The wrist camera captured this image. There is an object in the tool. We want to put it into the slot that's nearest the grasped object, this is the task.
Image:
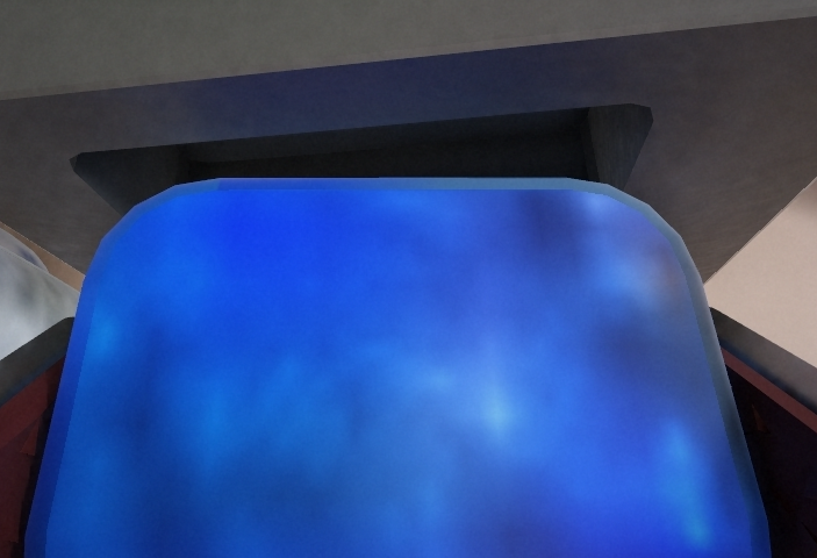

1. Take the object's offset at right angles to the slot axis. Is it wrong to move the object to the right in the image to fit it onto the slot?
Yes
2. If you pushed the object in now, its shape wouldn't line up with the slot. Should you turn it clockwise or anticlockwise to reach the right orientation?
Turn it anticlockwise.
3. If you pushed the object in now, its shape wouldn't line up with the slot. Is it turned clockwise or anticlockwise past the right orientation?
It's turned clockwise past it.
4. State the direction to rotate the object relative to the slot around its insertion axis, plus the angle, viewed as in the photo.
counterclockwise, 8.3°
